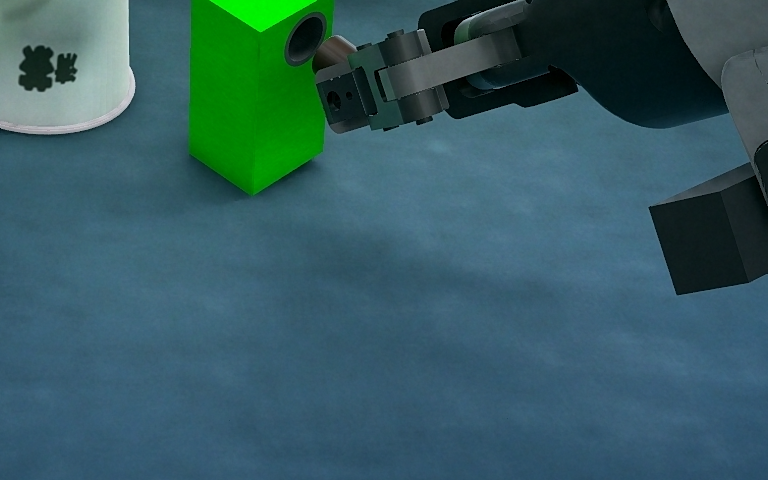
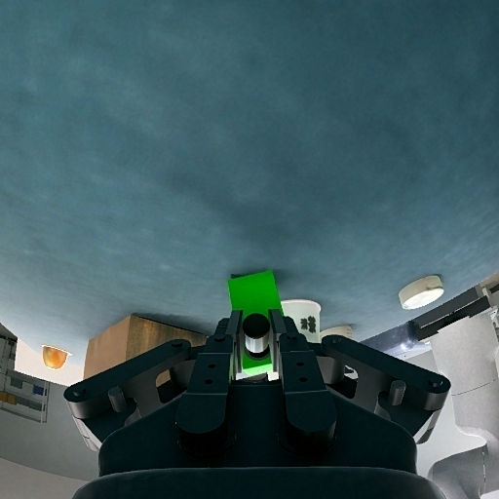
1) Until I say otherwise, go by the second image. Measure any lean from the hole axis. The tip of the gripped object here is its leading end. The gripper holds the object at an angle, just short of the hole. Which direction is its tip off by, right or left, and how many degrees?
Left, 4.5 degrees
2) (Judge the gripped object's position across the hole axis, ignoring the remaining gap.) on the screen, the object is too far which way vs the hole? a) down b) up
b
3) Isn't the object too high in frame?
Yes
